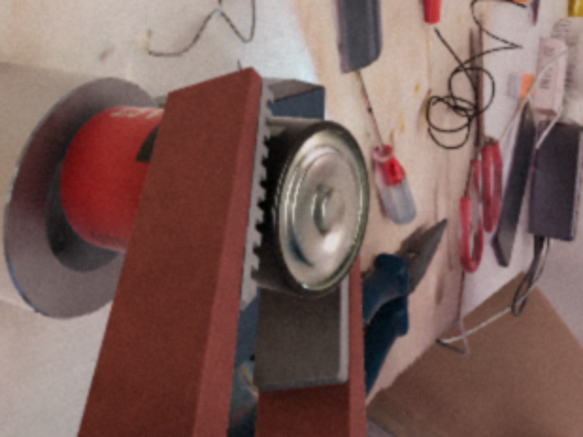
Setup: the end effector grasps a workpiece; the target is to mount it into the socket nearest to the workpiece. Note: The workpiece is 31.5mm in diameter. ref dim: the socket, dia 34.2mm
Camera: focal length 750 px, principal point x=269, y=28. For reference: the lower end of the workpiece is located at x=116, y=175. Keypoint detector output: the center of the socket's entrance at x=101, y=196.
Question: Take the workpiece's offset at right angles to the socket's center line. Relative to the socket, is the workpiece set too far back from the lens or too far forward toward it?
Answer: Too far forward toward the lens, 2 mm.
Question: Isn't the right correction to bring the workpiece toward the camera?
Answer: No
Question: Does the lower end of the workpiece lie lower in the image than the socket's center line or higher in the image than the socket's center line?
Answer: Higher
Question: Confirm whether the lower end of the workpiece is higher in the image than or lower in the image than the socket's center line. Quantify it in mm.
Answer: Higher, 5 mm
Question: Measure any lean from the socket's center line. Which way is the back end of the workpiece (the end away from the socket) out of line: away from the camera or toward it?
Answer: Toward it
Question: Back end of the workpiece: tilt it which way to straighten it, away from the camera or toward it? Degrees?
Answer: Away from the camera, 9.6°
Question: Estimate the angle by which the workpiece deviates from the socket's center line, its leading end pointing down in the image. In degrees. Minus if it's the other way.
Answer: 2.5
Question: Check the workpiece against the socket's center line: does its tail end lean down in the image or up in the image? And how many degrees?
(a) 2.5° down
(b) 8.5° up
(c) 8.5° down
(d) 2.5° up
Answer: d
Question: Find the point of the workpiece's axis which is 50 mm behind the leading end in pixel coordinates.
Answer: x=293, y=203
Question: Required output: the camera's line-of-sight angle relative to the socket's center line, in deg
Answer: 50.0°
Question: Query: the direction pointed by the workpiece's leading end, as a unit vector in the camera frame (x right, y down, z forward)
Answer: [-0.79, 0.02, 0.62]
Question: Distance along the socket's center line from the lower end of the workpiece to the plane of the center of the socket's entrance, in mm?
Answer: 5 mm
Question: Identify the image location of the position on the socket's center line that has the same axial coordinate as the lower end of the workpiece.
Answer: x=116, y=200
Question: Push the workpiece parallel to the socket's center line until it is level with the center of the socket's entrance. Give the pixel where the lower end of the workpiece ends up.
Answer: x=101, y=172
